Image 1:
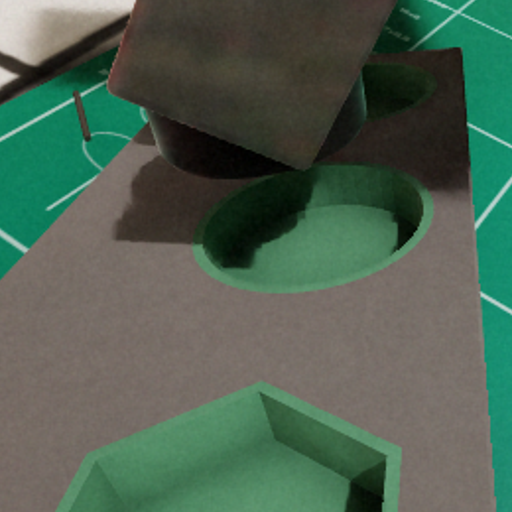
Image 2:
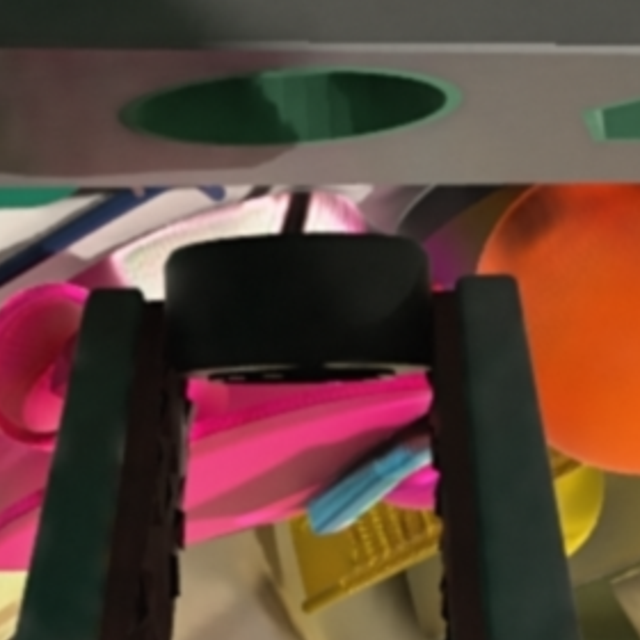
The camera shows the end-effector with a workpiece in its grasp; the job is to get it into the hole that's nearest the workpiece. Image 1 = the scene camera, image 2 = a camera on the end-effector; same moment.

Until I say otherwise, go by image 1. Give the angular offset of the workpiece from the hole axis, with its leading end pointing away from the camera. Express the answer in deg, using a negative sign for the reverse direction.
-1
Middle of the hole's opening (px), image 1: (313, 216)
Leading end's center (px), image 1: (266, 133)
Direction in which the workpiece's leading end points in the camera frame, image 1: [0.10, 0.82, 0.57]
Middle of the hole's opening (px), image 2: (288, 111)
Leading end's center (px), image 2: (295, 250)
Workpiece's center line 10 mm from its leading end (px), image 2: (300, 361)
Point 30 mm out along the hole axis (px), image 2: (309, 449)
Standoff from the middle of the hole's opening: 12.4 mm
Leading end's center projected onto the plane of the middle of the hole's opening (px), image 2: (287, 119)
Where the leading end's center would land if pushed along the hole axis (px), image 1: (288, 221)
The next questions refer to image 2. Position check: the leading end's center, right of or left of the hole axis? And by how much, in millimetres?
0.2 mm left
